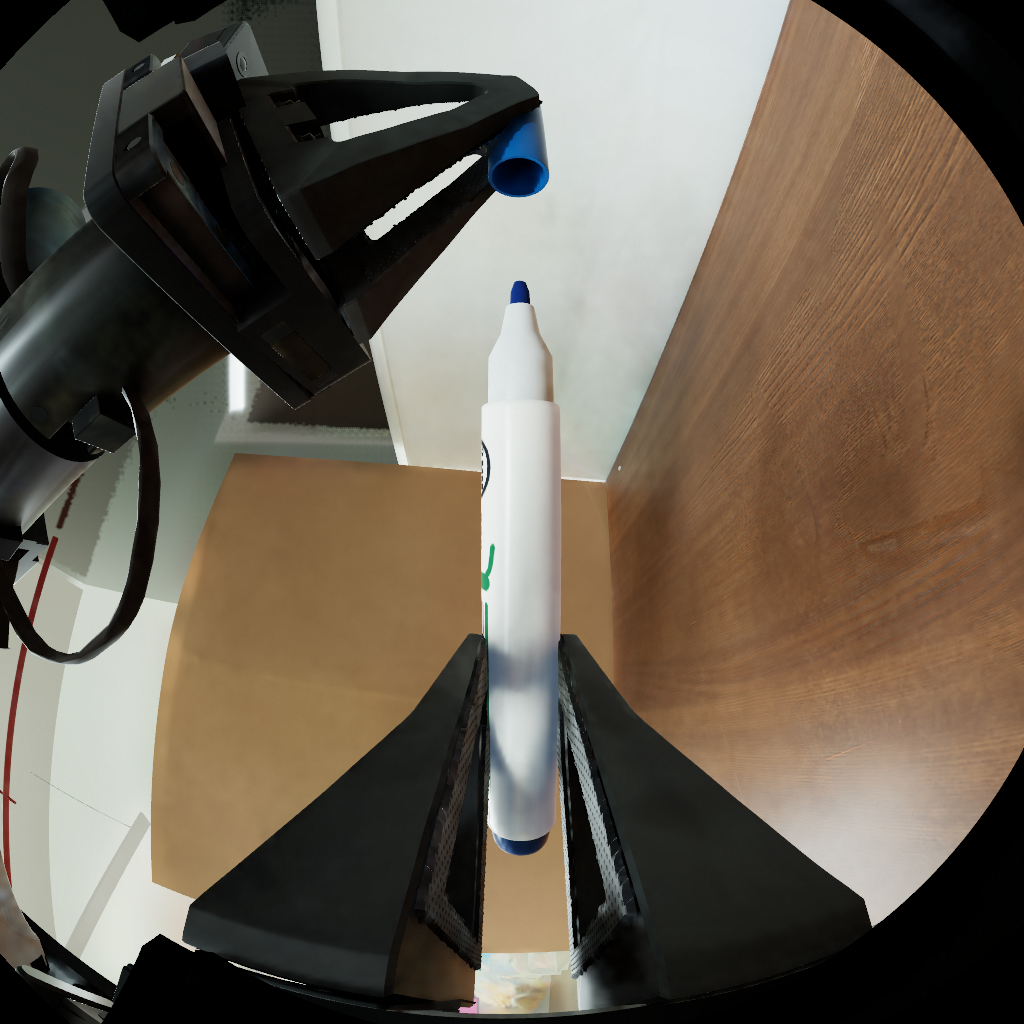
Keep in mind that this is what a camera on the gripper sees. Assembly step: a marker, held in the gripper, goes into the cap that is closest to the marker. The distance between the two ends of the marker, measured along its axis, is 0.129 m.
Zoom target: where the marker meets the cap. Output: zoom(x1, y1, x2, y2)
zoom(390, 130, 760, 500)
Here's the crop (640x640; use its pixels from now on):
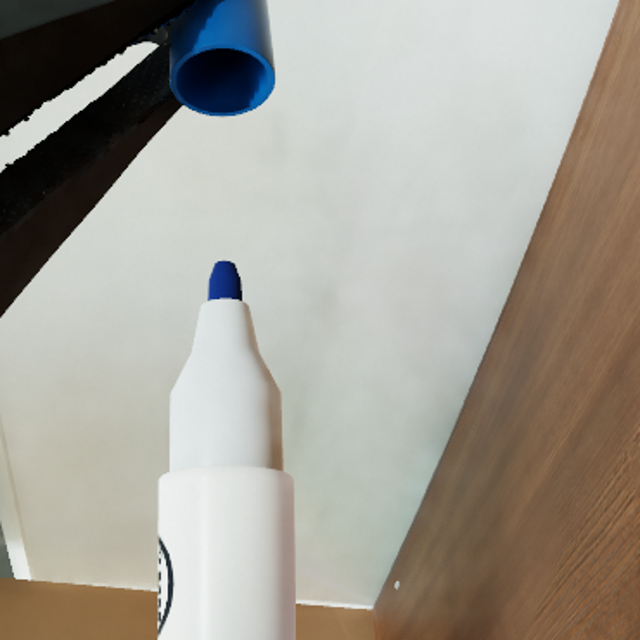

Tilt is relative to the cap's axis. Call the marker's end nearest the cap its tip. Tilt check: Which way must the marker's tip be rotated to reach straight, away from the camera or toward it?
The tip must be rotated 11° away from the camera.

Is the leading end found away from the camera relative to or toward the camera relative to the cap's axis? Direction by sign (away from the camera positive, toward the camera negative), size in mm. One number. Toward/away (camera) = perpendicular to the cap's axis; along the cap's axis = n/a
-2

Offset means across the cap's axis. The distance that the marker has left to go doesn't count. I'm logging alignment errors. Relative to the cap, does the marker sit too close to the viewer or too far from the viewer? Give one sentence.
It sits too close to the viewer.
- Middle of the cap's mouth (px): (222,81)
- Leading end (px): (224,260)
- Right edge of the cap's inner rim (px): (269,81)
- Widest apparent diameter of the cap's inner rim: 93 px
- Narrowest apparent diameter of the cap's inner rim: 64 px
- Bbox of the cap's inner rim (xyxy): [175, 48, 269, 113]
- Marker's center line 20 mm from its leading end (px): (225,415)
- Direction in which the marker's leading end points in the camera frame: [0.00, -1.00, -0.05]
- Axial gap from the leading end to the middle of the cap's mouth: 36 mm
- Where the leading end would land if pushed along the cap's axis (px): (220,73)
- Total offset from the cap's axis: 2 mm
